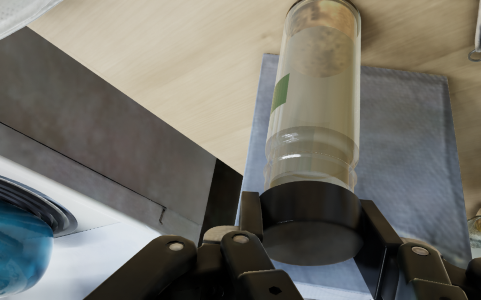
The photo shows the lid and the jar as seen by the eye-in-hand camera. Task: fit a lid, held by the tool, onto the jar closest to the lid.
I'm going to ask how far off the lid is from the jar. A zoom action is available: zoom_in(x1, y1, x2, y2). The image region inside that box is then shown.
zoom_in(190, 110, 380, 300)
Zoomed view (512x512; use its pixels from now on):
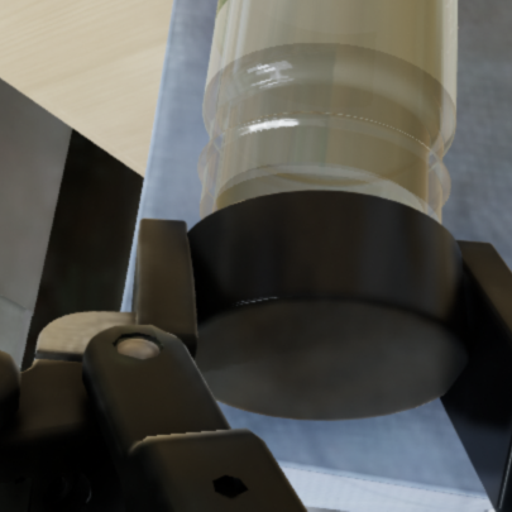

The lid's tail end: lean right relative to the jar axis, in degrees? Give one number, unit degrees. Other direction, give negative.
5.4

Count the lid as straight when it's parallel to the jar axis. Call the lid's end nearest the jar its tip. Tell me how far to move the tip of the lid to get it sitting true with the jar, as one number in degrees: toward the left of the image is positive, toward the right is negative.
-5.4°

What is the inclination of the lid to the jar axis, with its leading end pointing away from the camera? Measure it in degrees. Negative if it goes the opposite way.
5.2

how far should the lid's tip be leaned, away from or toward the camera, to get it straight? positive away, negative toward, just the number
-5.2°

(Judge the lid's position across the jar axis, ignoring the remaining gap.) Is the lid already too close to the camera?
Yes

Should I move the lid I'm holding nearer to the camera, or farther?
I should move it farther.
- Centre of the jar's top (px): (317, 225)
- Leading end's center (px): (315, 265)
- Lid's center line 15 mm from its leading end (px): (318, 360)
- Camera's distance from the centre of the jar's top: 17.1 cm
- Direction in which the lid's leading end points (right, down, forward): [0.07, -0.79, 0.60]
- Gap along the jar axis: 7.6 mm
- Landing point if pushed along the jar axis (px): (319, 219)
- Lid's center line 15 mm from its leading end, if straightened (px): (308, 363)
